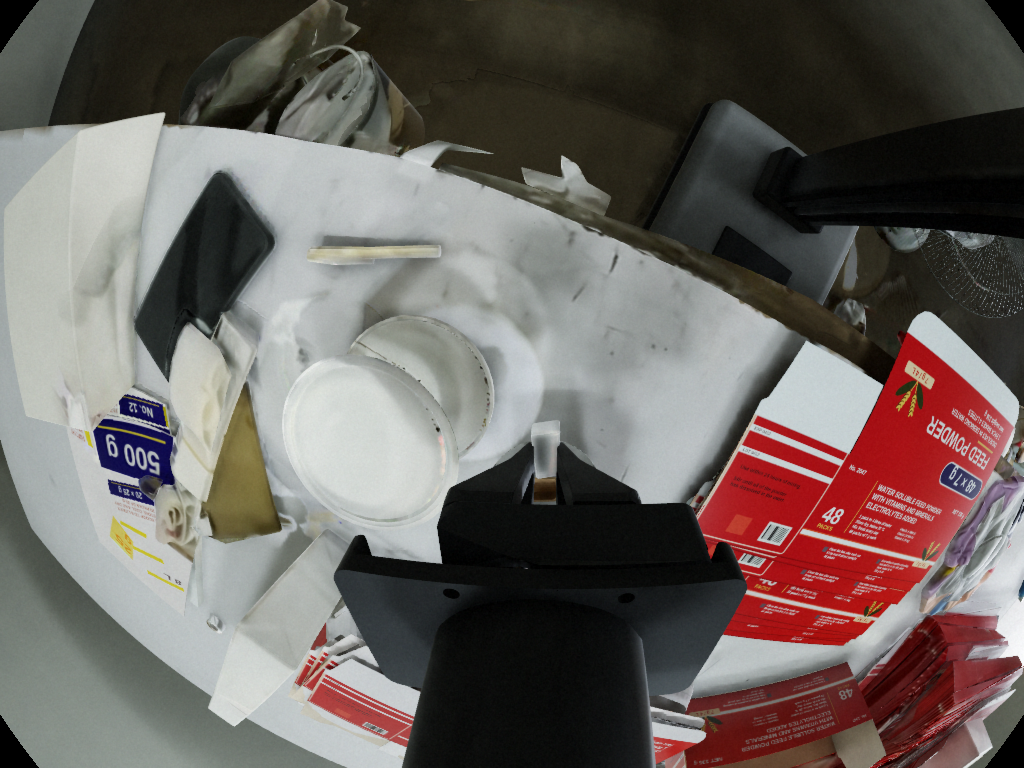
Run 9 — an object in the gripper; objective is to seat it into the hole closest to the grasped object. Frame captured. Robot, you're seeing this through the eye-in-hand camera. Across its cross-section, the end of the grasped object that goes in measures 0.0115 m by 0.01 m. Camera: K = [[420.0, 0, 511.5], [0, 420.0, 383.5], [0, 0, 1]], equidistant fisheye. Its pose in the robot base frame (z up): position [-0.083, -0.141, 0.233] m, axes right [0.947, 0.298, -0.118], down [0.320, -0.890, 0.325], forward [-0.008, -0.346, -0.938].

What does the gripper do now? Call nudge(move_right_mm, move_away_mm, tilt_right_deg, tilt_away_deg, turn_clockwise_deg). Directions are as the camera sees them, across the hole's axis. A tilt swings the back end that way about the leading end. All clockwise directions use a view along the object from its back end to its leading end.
nudge(-2.4, -0.4, -4, -21, 2)
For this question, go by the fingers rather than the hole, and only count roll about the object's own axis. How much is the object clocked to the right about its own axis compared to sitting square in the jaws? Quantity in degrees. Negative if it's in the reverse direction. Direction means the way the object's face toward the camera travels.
1
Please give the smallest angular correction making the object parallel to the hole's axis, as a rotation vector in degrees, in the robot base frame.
[20, 7, 1]
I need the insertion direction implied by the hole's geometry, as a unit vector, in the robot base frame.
[0.30, -0.77, -0.56]
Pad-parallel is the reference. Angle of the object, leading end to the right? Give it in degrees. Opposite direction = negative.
2
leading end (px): (546, 472)
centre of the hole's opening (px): (543, 489)
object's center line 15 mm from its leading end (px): (545, 447)
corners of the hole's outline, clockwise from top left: (530, 479), (556, 479), (556, 499), (529, 500)
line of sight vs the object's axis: 47 degrees
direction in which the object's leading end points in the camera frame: [0.07, 0.86, 0.51]
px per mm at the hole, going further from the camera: 1.8
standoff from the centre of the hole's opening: 18.5 mm
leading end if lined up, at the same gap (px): (541, 474)
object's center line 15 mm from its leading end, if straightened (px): (544, 457)
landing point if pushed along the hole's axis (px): (547, 488)
